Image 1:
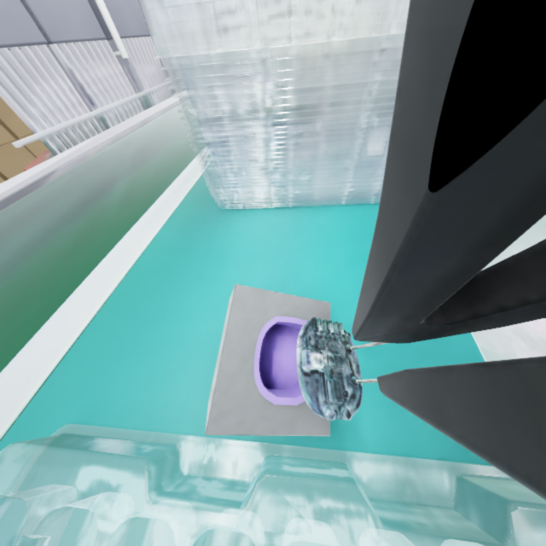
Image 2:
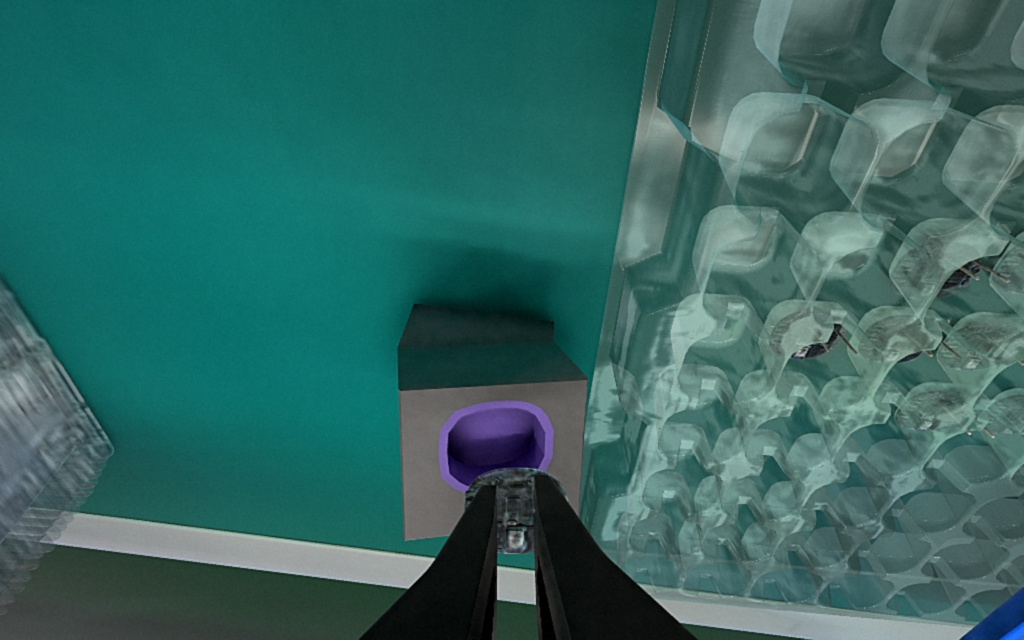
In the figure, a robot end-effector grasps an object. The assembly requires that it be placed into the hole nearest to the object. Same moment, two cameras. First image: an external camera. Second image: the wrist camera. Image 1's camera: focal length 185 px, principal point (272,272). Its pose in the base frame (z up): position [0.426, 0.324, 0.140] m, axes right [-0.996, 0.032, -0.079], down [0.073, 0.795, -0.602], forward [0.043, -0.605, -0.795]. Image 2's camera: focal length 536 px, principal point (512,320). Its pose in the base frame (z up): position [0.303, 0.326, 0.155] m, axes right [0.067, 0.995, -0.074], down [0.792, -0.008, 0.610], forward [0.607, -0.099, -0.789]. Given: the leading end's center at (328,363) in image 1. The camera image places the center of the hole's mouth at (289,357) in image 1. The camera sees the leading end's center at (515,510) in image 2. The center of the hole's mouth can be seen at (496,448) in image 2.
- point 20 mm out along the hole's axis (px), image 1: (312,362)
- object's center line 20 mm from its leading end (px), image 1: (398,352)
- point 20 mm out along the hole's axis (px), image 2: (510,488)
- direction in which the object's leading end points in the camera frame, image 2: [0.00, -0.13, 0.99]
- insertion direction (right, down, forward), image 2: [-0.21, -0.26, 0.94]
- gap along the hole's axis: 29.3 mm
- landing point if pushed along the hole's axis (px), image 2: (493,448)
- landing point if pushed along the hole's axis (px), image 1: (289,354)
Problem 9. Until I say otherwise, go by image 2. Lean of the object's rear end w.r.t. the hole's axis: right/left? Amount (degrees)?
left, 9°
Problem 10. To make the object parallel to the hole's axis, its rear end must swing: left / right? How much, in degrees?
right, 9°
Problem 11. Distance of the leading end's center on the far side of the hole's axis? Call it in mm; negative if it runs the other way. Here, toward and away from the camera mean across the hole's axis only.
-0.4
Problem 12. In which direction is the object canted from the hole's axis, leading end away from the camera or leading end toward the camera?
away
